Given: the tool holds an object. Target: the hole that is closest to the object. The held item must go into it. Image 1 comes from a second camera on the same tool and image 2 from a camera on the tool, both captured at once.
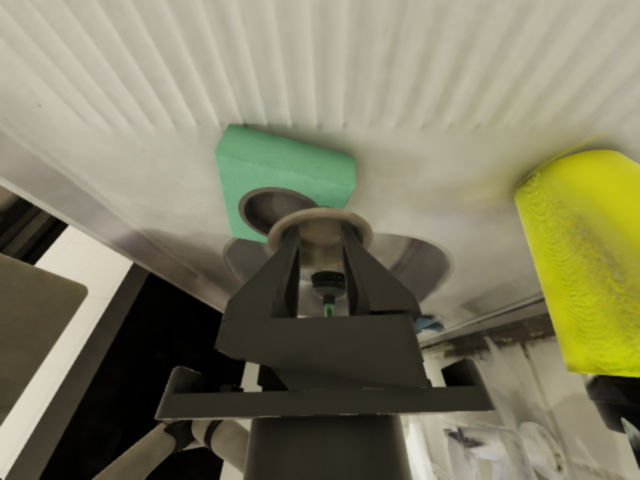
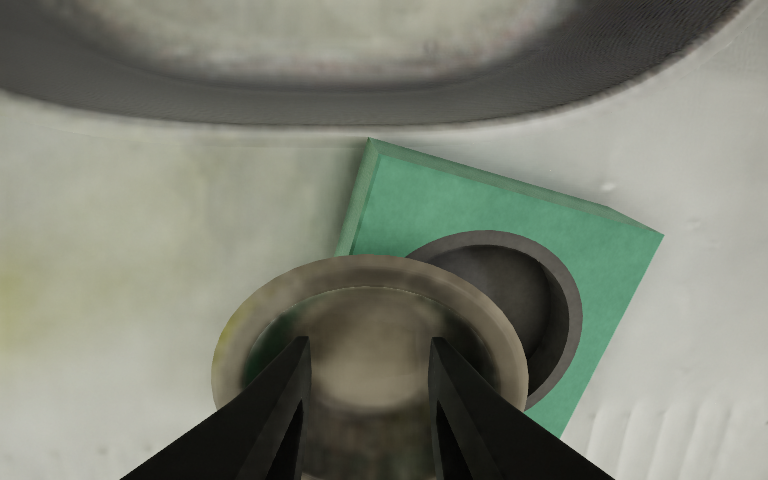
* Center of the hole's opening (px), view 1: (282, 218)
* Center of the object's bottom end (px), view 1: (319, 225)
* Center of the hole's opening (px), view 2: (471, 339)
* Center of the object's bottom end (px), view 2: (371, 349)
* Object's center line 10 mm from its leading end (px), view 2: (370, 375)
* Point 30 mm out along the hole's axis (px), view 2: (514, 417)
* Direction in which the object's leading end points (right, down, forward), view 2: [0.00, -0.41, 0.91]
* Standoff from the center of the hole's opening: 3.6 mm
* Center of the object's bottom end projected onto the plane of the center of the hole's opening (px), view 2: (370, 341)
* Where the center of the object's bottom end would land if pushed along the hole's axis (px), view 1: (320, 221)
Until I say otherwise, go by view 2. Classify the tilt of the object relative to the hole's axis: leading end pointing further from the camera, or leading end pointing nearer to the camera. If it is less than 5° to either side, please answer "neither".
neither
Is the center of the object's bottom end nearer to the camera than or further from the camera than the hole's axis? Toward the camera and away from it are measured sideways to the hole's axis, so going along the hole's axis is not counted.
Nearer
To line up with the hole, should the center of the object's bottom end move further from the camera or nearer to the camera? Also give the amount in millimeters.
10.2 mm further
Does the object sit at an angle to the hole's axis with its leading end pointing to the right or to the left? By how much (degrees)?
8° right
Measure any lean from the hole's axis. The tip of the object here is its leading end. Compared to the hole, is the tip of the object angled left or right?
Right.
